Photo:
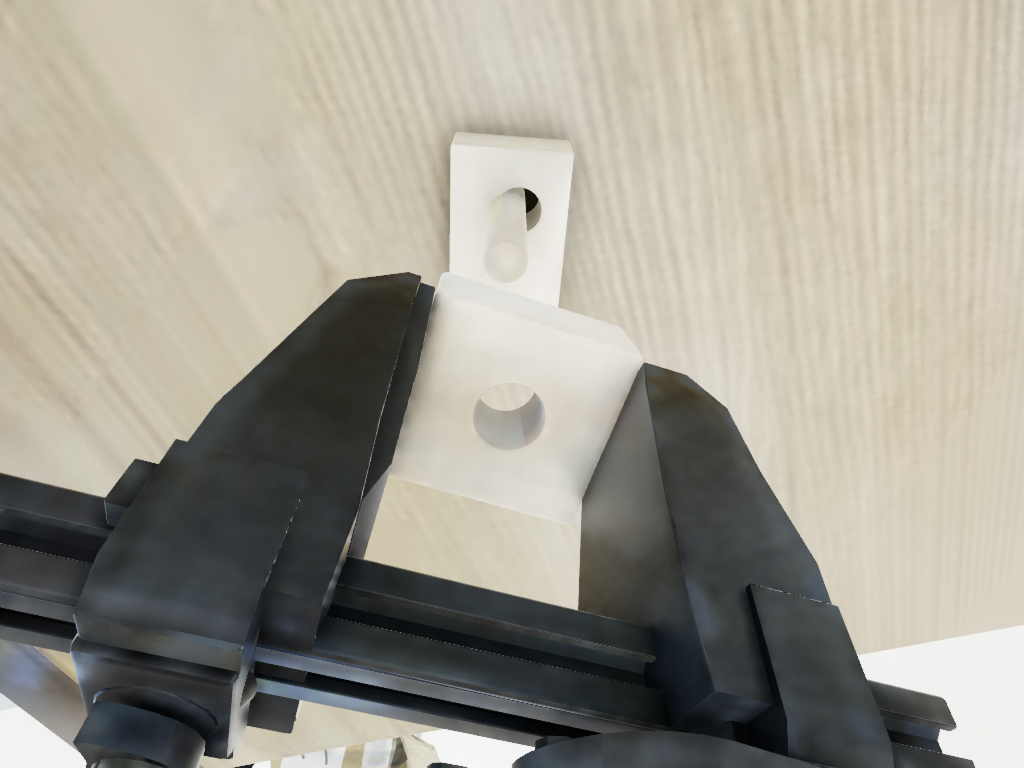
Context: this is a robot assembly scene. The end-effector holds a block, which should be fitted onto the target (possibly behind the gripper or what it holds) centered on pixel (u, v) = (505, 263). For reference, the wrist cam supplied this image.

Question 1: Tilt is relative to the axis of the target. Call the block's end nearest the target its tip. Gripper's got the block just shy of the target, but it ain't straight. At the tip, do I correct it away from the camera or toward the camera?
Toward
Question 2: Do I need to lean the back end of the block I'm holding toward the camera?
No.
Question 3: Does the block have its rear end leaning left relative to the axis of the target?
no
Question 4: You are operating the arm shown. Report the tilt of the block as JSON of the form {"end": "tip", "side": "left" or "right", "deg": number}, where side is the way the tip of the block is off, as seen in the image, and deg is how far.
{"end": "tip", "side": "left", "deg": 3}
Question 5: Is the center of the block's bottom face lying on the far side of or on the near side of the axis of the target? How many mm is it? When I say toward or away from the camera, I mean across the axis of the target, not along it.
7.1 mm to the far side
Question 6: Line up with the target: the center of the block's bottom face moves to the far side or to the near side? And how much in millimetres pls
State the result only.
7.1 mm to the near side
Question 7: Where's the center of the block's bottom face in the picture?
[506, 381]
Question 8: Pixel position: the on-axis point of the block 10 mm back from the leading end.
[508, 404]
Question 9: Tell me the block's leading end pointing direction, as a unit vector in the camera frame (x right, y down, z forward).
[-0.05, -0.35, 0.94]
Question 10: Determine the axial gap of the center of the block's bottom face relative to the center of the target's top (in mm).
34.0
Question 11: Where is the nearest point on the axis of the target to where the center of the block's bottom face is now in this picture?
[502, 344]
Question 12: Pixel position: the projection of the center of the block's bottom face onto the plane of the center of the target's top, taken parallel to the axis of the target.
[508, 295]
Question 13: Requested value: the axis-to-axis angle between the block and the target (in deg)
13
